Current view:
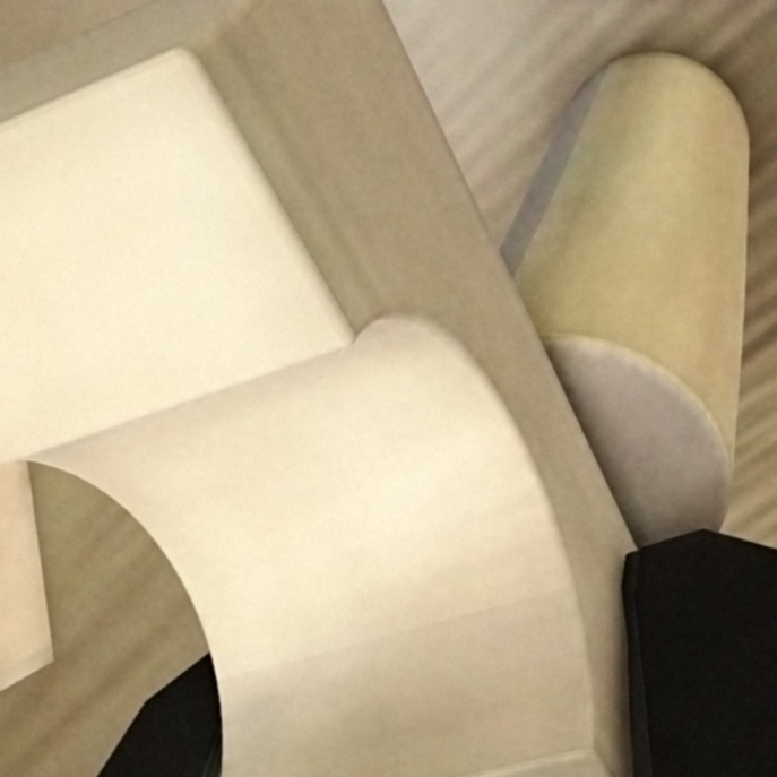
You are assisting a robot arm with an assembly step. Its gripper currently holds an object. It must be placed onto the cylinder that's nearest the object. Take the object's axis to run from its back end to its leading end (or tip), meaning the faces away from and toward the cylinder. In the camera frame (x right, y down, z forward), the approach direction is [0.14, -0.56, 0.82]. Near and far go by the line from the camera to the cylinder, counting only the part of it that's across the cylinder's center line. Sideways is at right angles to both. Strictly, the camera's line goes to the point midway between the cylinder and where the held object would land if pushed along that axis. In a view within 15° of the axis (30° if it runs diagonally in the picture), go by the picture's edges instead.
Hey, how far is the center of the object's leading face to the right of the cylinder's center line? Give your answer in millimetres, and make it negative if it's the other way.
-18.5
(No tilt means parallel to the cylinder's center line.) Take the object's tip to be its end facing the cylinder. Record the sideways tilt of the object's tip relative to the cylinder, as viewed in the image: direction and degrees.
Left, 5°
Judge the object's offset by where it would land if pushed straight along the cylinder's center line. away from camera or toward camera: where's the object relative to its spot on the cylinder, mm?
toward camera, 6.3 mm
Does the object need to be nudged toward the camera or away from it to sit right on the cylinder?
Away from it
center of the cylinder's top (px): [563, 488]
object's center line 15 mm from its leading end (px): [325, 490]
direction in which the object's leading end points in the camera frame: [0.04, -0.56, 0.82]
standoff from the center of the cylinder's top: 3.9 mm
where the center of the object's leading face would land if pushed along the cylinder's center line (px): [382, 353]
